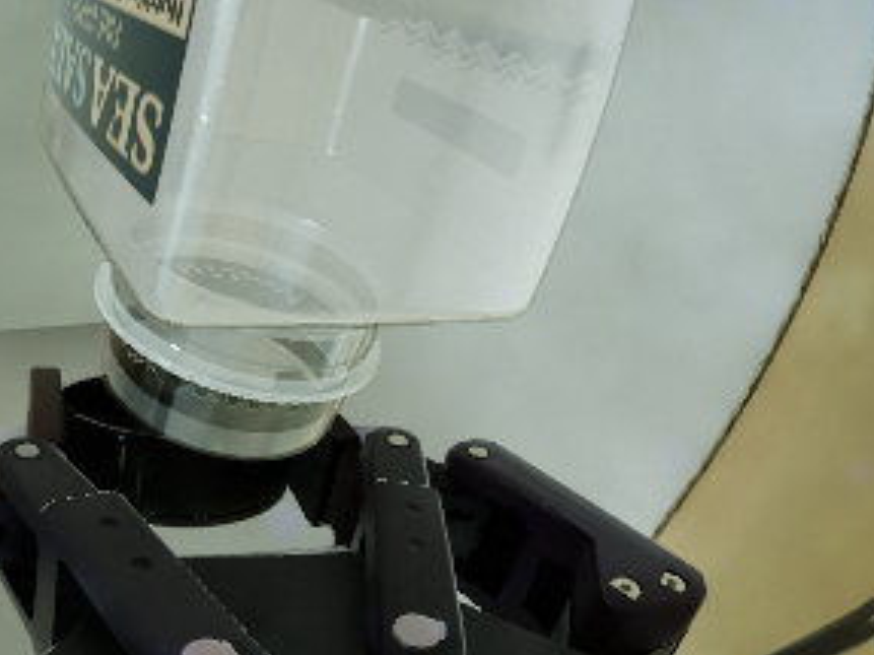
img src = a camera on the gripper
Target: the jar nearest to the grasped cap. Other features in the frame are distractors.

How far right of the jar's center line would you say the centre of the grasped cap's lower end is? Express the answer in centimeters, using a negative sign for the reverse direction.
-0.69
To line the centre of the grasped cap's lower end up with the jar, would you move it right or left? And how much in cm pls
0.69 cm right
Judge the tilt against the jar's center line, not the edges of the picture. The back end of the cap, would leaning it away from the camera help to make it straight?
Yes
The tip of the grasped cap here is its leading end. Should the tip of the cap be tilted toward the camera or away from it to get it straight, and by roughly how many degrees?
Toward the camera, 19°
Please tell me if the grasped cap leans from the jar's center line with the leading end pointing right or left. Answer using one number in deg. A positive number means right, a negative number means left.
-12
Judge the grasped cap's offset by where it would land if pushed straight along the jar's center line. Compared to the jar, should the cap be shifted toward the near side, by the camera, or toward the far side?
Toward the near side, 12.9 mm.
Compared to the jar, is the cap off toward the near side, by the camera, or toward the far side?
Toward the far side, 12.9 mm.
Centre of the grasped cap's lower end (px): (177, 400)
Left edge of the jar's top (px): (102, 340)
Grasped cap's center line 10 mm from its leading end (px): (173, 441)
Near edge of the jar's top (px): (196, 452)
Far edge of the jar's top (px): (234, 320)
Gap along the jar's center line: 1.78 cm
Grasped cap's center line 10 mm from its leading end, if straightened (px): (166, 433)
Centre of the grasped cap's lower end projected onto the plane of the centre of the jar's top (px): (196, 335)
